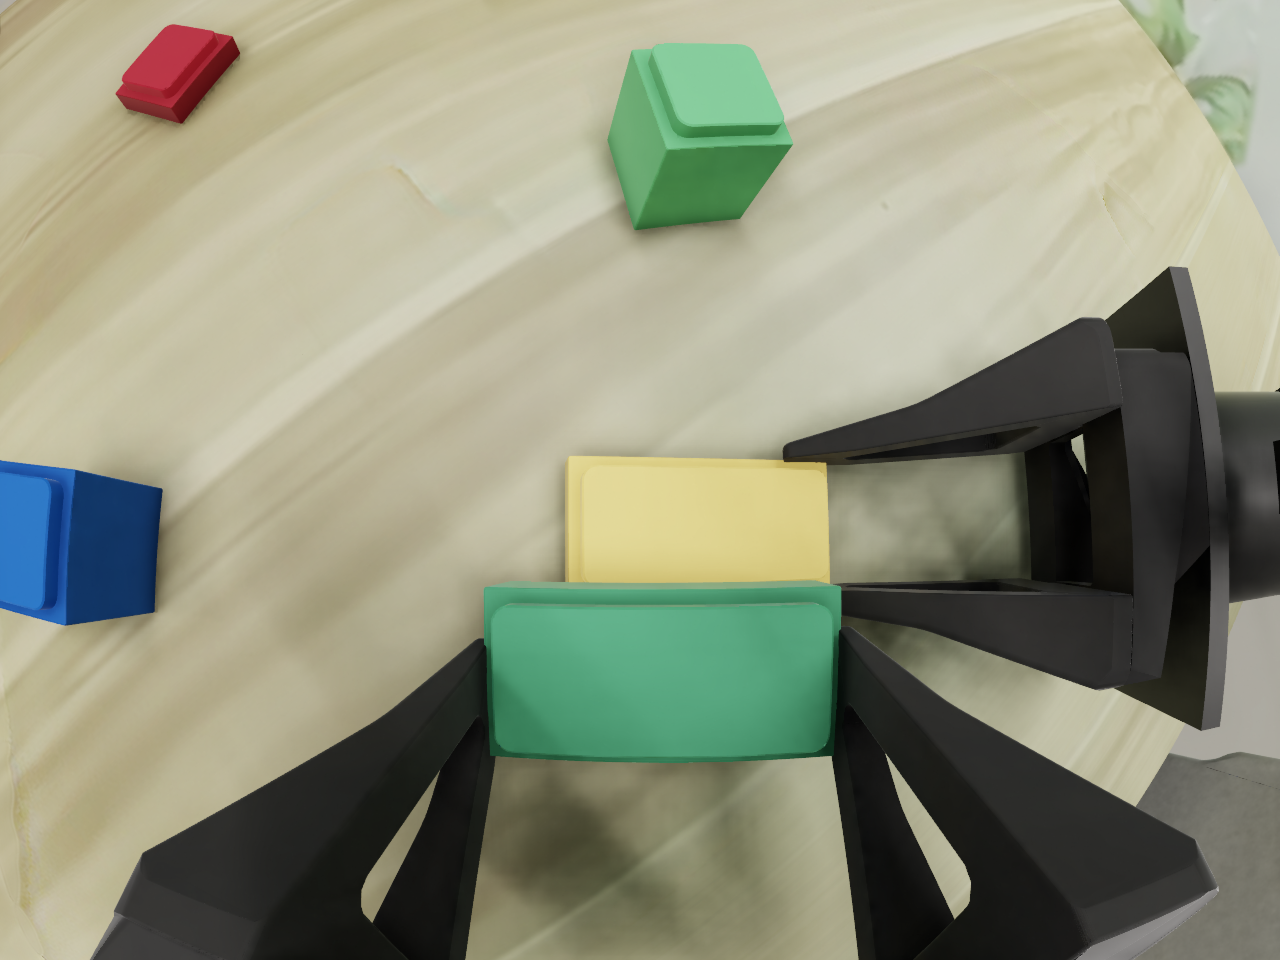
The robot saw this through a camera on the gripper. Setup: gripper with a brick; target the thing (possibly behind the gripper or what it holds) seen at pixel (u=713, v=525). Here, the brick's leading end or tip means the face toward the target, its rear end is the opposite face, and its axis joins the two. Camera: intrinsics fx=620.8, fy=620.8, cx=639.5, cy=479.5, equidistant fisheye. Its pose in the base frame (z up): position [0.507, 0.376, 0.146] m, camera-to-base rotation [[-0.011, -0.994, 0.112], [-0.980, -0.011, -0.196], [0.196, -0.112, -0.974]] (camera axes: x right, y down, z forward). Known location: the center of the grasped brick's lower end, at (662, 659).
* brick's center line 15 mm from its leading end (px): (662, 674)
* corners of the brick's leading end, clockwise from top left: (508, 580), (815, 579), (812, 727), (511, 727)
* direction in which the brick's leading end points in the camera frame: [0.04, 0.10, 0.99]
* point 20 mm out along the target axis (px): (745, 520)
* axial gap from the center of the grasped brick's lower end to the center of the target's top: 8 mm
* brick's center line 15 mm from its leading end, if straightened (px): (681, 672)
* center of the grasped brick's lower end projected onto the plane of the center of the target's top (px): (653, 652)
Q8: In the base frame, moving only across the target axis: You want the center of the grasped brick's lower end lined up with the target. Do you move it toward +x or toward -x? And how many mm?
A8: 28 mm +x
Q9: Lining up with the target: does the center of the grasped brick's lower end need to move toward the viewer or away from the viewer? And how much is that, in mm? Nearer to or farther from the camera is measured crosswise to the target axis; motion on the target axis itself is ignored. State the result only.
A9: 7 mm away
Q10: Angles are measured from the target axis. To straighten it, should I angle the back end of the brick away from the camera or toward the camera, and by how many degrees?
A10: Away from the camera, 13 degrees
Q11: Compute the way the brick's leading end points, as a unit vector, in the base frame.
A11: [0.01, -0.23, -0.97]
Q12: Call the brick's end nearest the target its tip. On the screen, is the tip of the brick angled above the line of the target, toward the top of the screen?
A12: Yes
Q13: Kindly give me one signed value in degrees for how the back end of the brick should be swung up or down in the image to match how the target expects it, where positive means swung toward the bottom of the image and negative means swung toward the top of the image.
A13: -4°
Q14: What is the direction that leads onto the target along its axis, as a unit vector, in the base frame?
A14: [0.00, 0.00, -1.00]
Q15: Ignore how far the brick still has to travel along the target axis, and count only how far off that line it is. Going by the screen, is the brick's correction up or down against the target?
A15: The correction is up on the screen.
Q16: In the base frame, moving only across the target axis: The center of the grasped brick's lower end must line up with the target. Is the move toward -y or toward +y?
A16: -y
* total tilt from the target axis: 13 degrees
